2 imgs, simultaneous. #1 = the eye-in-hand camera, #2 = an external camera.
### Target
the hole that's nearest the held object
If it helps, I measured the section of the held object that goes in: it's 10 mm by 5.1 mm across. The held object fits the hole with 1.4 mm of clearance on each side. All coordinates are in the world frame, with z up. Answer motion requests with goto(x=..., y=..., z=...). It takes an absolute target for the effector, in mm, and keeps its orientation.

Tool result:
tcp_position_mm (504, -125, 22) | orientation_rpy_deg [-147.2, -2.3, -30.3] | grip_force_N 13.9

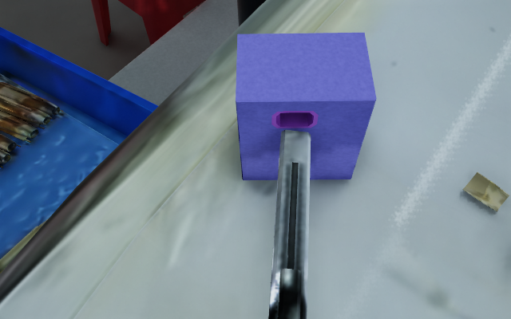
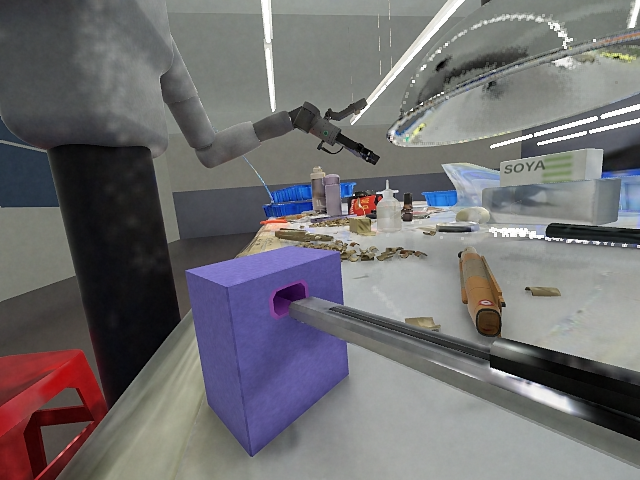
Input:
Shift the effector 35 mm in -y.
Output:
goto(x=504, y=-160, z=22)

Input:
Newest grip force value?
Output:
13.9 N
